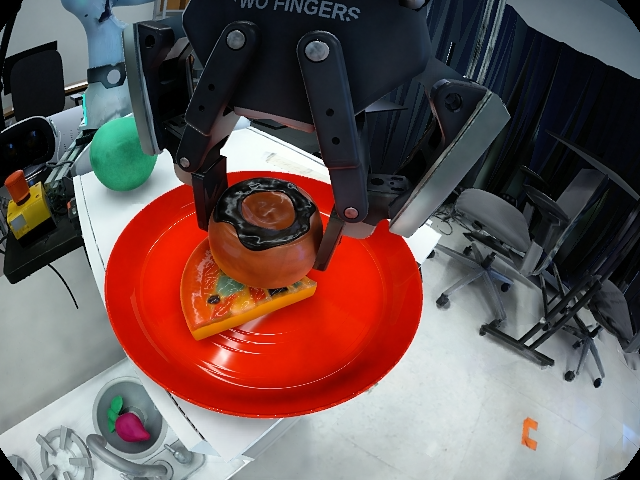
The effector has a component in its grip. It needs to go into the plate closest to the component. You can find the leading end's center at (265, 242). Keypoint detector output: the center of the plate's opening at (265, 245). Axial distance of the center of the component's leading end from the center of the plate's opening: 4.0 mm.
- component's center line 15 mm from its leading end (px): (267, 222)
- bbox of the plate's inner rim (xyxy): [108, 172, 417, 412]
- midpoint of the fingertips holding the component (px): (264, 244)
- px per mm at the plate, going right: 1.8
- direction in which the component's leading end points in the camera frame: [-0.21, 0.67, 0.71]
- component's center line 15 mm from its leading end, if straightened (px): (267, 220)
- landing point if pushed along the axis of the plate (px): (265, 248)
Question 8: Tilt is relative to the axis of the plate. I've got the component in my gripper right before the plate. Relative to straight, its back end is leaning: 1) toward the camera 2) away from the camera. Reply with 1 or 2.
1
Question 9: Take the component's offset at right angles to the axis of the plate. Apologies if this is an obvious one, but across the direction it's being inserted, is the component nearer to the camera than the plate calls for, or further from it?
nearer
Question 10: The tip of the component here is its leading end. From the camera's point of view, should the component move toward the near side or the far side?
Toward the far side.
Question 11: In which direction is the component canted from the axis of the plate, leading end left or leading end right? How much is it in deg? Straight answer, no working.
left, 1 degree
